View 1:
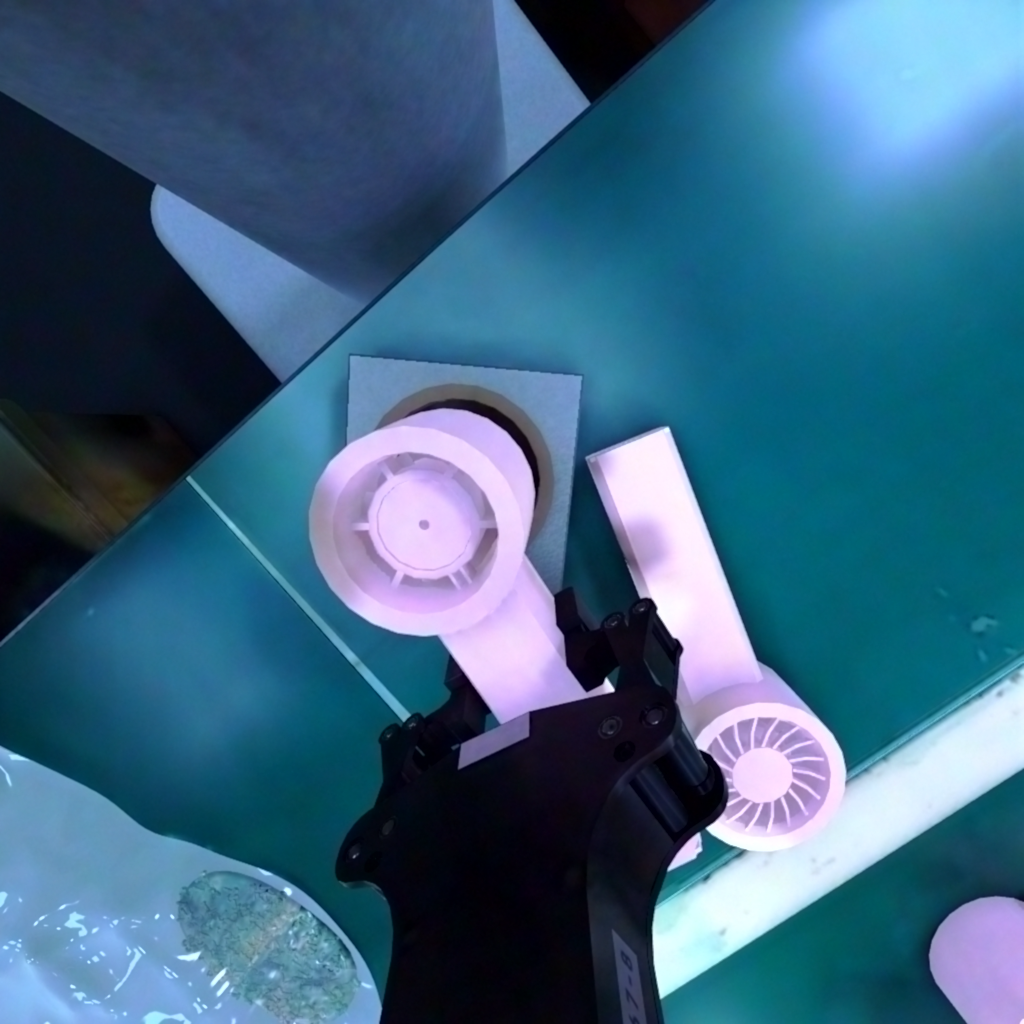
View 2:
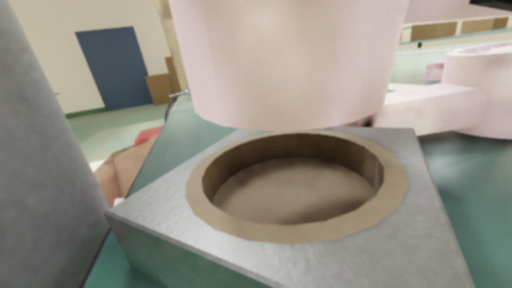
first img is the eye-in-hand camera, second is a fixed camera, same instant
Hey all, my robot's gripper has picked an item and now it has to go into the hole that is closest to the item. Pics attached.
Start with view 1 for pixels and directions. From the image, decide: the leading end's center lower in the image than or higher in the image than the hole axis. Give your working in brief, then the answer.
Leading end at (449, 494), hole at (457, 482)
Gap along the axis ≈ 26.2 mm
Pushed straight in, it lands at (458, 485)
Its miss has a component of 2.7 px toward the bottom of the picture
Scale that way ≈ 2.52 px/mm
Offset = 2.7 / 2.52 = 1.1 mm
So: lower
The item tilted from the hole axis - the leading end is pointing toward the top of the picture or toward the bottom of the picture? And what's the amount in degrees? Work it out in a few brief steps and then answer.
Leading end at (449, 494)
30 mm back along its center line: (429, 518)
If it were straight, that would be at (436, 508)
The difference has a component of 9.9 px toward the bottom of the picture
At about 3.24 px/mm, that's 9.9 / 3.24 = 3.1 mm
Its rear end leans asin(3.1 / 30) = 6° that way, so its leading end points toward the top of the picture
So: up, 6°
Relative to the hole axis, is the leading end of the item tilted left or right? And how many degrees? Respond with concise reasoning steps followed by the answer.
Leading end at (449, 494)
30 mm back along its center line: (429, 518)
If it were straight, that would be at (436, 508)
The difference has a component of 7.5 px left
At about 3.27 px/mm, that's 7.5 / 3.27 = 2.3 mm
Its rear end leans asin(2.3 / 30) = 4° that way, so its leading end points right
So: right, 4°
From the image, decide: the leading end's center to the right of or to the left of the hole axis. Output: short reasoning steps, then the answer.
Leading end at (449, 494), hole at (457, 482)
Gap along the axis ≈ 26.2 mm
Pushed straight in, it lands at (458, 485)
Its miss has a component of 1.6 px right
Scale that way ≈ 2.53 px/mm
Offset = 1.6 / 2.53 = 0.6 mm
So: right
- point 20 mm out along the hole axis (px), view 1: (450, 489)
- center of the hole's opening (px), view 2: (286, 162)
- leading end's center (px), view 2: (283, 94)
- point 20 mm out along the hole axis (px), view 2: (281, 112)
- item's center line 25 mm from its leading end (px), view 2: (282, 7)
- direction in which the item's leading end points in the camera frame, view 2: [0.07, 0.88, 0.47]
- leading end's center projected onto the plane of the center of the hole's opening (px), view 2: (289, 162)
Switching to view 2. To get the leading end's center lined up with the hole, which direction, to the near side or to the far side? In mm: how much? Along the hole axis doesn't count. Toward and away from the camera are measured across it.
near side, 0.3 mm
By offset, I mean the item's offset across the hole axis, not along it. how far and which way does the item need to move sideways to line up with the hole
1.2 mm left
